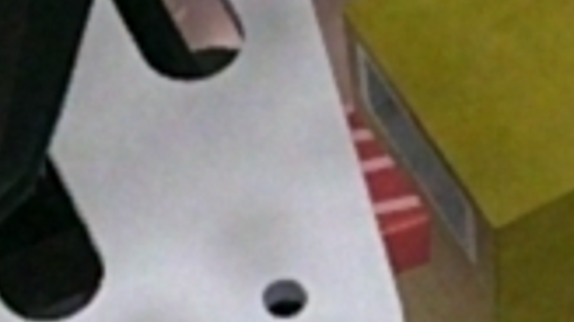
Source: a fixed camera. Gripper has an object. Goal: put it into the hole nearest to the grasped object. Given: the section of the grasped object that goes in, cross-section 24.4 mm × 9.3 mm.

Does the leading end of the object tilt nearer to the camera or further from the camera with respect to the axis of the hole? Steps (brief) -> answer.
If it were straight, the object would be seen about 77° from end-on
It's seen about 71° from end-on
Its tail end leans 77 - 71 = 6° nearer to the camera, so its leading end points further from the camera
So: Further
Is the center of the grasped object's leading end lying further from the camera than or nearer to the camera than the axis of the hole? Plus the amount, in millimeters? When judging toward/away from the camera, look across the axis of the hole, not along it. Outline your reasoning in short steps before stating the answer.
Leading end at (389, 178), hole at (415, 152)
Gap along the axis ≈ 5.6 mm
Pushed straight in, it lands at (428, 159)
Its miss has a component of 8.2 px nearer to the camera
Scale that way ≈ 1.88 px/mm
Offset = 8.2 / 1.88 = 4.4 mm
So: Nearer, 4.4 mm
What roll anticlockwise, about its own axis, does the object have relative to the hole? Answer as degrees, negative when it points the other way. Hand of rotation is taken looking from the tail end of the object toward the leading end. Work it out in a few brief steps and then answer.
Across its leading end, its midline runs from (346, 121) to (434, 239)
Matched to the hole, that would run from (347, 110) to (433, 249)
So it's rolled about 9° anticlockwise
So: 9
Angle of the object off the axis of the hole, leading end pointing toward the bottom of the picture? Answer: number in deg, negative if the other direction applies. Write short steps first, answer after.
Leading end at (389, 178)
10 mm back along its center line: (319, 204)
If it were straight, that would be at (320, 212)
The difference has a component of 7.8 px toward the top of the picture
At about 7.88 px/mm, that's 7.8 / 7.88 = 1.0 mm
Its tail end leans asin(1.0 / 10) = 6° that way, so its leading end points toward the bottom of the picture
So: 6
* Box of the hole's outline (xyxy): [363, 55, 467, 250]
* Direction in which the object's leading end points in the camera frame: [0.90, -0.35, 0.24]
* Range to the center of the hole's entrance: 26.8 cm
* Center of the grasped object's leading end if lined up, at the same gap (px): (377, 171)
